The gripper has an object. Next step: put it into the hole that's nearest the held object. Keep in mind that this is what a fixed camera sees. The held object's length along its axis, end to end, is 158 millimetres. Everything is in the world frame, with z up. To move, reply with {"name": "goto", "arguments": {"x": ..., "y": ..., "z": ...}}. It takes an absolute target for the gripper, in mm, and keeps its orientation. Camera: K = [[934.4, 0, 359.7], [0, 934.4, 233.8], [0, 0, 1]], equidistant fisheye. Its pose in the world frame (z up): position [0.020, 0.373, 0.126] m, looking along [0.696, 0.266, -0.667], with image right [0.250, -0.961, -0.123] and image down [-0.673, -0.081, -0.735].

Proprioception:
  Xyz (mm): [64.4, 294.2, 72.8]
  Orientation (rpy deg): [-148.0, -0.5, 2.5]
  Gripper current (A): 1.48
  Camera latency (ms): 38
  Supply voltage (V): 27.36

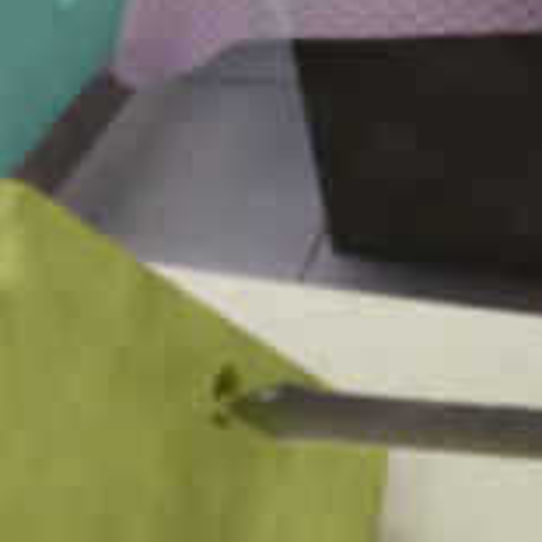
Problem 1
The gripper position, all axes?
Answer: [64.4, 294.2, 72.8]

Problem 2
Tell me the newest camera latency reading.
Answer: 38 ms

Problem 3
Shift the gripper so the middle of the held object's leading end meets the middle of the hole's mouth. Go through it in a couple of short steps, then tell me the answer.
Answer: Now at [64.4, 294.2, 72.8]
Move by [6.5, 1.9, -7.9]
x: 64.4 + 6.5 = 70.9
y: 294.2 + 1.9 = 296.1
z: 72.8 - 7.9 = 64.9
So: {"name": "goto", "arguments": {"x": 70.9, "y": 296.1, "z": 64.9}}

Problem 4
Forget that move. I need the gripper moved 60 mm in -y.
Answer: {"name": "goto", "arguments": {"x": 64.4, "y": 234.2, "z": 72.8}}
